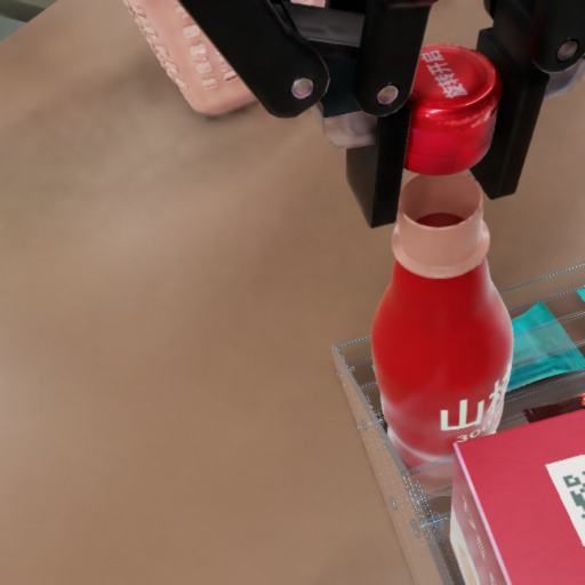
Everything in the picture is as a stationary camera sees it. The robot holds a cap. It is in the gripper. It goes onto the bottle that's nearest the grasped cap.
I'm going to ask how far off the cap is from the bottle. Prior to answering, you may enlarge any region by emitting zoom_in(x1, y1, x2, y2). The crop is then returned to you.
zoom_in(295, 0, 585, 290)
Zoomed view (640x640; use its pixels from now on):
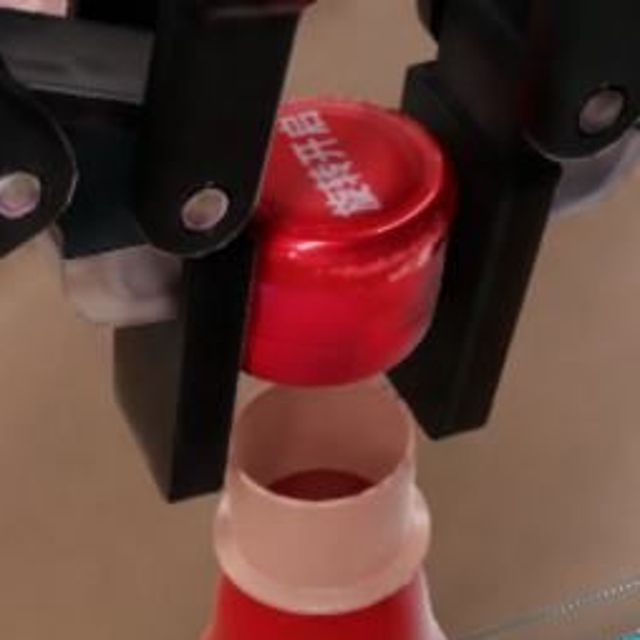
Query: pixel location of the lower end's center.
[307, 303]
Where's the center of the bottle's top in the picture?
[319, 434]
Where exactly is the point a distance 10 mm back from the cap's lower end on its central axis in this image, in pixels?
[317, 234]
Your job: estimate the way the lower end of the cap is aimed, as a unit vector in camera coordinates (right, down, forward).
[0.08, 0.57, 0.82]
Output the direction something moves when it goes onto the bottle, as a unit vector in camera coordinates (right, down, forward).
[0.18, 0.58, 0.79]
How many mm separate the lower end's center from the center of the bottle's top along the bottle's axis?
17.8 mm
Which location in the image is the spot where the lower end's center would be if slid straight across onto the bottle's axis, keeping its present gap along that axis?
[319, 326]
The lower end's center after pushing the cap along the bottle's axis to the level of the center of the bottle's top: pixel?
[308, 412]
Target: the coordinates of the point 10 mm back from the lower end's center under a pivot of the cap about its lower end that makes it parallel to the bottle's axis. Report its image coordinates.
[307, 233]
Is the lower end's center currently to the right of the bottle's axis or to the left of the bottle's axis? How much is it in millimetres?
1.4 mm left
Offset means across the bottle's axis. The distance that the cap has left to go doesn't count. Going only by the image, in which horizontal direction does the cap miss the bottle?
Leftward
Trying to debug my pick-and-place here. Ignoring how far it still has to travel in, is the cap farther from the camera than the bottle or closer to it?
Farther
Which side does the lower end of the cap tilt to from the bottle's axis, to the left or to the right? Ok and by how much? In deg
6.1 deg left
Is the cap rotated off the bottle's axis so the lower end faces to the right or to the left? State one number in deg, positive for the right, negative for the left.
-6.1
